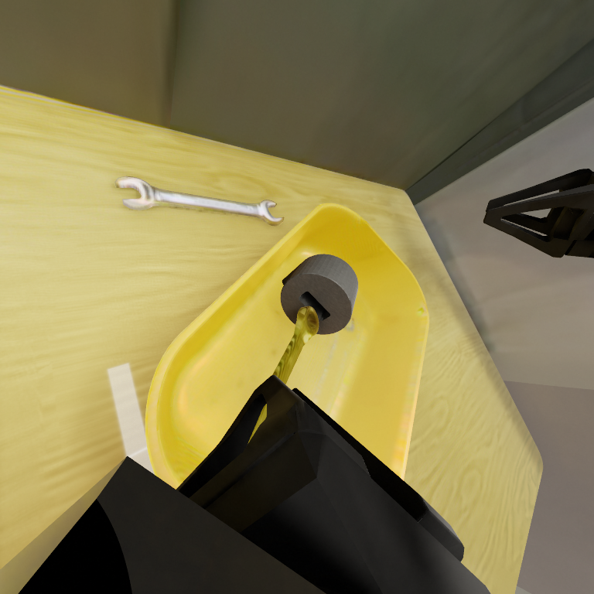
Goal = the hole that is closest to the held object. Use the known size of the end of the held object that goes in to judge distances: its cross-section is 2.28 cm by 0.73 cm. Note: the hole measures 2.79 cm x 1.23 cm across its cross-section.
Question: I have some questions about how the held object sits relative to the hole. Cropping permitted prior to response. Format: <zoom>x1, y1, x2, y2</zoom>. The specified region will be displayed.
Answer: <zoom>260, 240, 410, 390</zoom>
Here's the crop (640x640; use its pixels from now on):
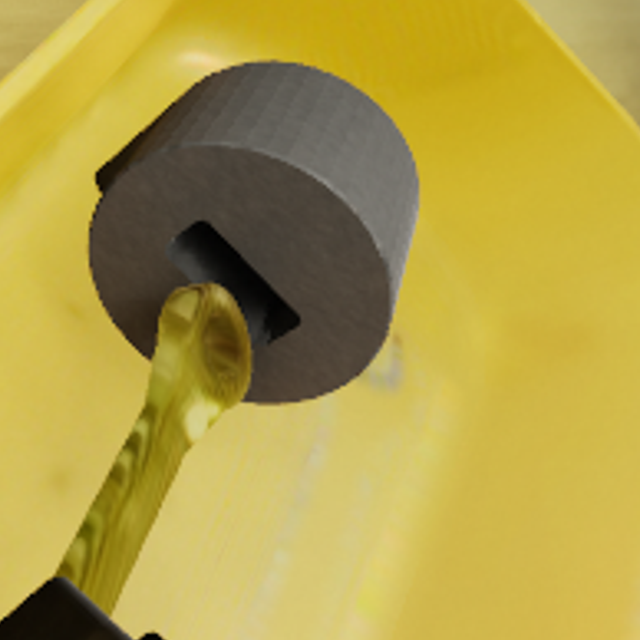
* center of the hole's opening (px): x=231, y=285
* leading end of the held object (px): x=224, y=309
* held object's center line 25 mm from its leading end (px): x=181, y=397
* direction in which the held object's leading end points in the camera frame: [0.35, -0.54, 0.77]
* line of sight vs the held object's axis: 42°
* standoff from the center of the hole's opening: 0.0012 m
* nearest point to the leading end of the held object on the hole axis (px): x=230, y=288

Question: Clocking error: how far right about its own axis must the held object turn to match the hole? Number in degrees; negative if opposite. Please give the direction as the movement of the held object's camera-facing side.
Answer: -20

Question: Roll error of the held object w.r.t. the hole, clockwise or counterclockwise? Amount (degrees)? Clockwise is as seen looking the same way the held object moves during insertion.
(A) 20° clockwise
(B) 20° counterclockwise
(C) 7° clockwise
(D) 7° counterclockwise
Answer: A

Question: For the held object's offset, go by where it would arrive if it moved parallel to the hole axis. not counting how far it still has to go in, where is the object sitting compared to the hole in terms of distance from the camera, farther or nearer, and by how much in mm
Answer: farther, 5.1 mm

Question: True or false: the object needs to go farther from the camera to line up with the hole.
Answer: False
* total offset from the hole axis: 0.0052 m
